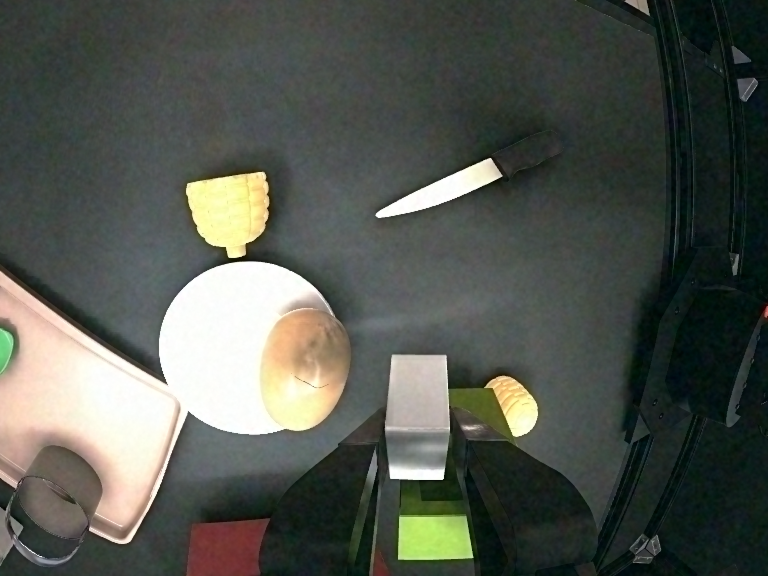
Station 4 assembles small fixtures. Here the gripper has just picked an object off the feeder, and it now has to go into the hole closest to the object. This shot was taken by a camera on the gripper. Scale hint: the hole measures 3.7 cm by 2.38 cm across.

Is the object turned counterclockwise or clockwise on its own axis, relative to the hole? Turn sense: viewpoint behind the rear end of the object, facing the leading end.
Clockwise
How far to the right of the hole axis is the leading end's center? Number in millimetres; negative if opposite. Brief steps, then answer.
Leading end at x=417, y=443, hole at x=446, y=472
Gap along the axis ≈ 16.4 mm
Pushed straight in, it lands at x=416, y=473
Its miss has a component of 29.5 px left
Scale that way ≈ 2.29 px/mm
Offset = 29.5 / 2.29 = 12.9 mm
Answer: -12.9
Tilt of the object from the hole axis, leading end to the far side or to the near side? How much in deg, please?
22 degrees to the far side
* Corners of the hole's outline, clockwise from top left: x=418, y=447, x=467, y=447, x=478, y=499, x=419, y=501
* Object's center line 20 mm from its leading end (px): x=418, y=416
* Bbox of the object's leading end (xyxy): [389, 410, 443, 481]
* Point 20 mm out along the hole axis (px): x=449, y=436
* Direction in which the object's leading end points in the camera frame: [0.06, 0.82, 0.57]
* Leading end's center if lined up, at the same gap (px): x=449, y=442
